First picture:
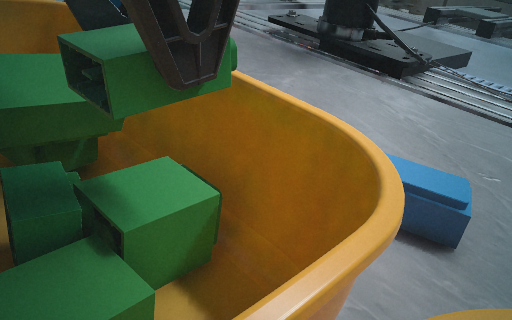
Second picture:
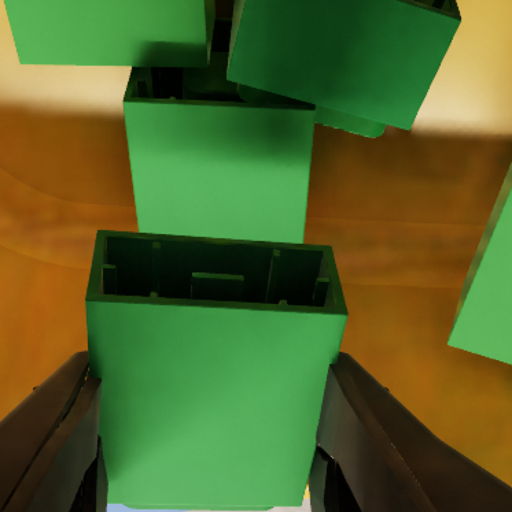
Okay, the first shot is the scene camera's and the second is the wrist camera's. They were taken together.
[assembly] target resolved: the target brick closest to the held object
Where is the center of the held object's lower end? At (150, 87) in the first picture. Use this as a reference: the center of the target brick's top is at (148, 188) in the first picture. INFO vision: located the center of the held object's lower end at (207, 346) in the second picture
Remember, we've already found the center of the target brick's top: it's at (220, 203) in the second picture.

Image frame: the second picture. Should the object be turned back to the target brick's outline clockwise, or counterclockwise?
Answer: counterclockwise
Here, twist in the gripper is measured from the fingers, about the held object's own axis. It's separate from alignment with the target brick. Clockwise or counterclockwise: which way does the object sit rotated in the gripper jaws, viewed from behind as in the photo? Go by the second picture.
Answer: Clockwise
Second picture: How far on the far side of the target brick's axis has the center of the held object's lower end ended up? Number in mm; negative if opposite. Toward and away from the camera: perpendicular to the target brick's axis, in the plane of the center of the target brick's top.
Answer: -0.7
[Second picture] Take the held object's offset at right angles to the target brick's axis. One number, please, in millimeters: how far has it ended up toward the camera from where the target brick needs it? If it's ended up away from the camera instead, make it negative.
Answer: +0.7 mm
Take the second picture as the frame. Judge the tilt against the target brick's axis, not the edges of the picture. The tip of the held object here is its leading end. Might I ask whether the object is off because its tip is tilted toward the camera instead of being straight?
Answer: No
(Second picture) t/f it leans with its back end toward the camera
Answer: true
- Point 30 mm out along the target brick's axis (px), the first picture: (151, 107)
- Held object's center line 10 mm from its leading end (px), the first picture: (146, 54)
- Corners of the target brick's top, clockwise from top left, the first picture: (71, 183), (167, 155), (221, 193), (123, 233)
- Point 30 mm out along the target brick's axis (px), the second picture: (210, 317)
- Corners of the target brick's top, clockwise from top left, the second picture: (120, 99), (317, 108), (300, 285), (143, 279)
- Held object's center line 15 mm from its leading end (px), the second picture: (209, 415)
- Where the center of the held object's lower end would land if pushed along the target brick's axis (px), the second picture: (221, 199)
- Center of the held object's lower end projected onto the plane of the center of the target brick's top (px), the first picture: (146, 188)
